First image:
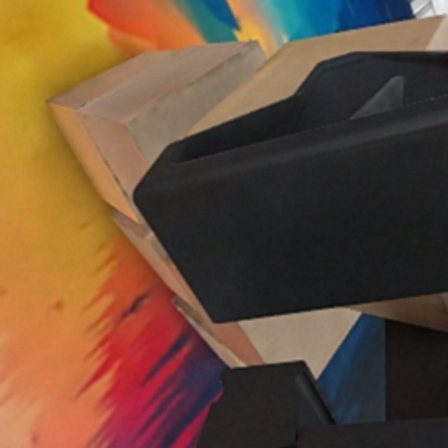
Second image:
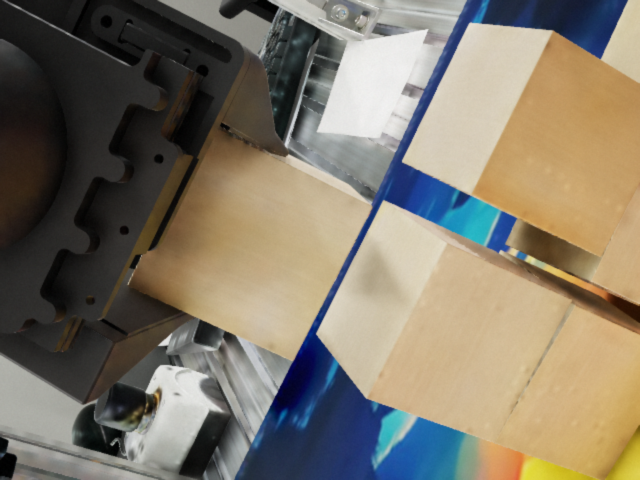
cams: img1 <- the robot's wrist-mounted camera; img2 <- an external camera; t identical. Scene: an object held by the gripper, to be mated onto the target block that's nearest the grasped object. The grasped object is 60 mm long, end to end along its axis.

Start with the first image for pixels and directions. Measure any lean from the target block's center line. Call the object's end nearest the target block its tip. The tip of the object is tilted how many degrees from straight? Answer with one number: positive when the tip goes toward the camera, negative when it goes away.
+10°
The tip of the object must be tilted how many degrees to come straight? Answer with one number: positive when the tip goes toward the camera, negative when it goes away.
-10°
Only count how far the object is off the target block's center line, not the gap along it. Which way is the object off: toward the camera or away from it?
Away from the camera, 2.3 mm.
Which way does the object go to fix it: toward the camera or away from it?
Toward the camera, 2.3 mm.
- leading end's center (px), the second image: (323, 266)
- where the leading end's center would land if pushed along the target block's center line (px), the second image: (374, 287)
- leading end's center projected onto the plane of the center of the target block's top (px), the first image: (241, 147)
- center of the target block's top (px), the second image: (374, 292)
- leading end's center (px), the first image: (277, 156)
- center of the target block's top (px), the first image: (235, 147)
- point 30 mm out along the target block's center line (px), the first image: (286, 160)
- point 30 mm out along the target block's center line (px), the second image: (305, 264)
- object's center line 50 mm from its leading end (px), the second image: (196, 205)
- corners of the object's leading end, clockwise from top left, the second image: (350, 185), (373, 206), (293, 362), (283, 316)
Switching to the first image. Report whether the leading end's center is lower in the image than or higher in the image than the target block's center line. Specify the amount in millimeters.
higher, 0.6 mm
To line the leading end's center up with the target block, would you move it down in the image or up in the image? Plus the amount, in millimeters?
down, 0.6 mm
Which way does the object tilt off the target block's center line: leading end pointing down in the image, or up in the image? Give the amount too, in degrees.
down, 10°
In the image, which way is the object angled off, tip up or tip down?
Tip down
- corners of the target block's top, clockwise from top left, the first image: (123, 124), (258, 38), (316, 164), (210, 268)
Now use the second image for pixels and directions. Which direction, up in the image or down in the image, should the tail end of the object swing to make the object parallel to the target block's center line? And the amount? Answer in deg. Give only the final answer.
down, 3°
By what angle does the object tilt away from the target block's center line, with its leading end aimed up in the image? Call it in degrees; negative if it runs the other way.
-3
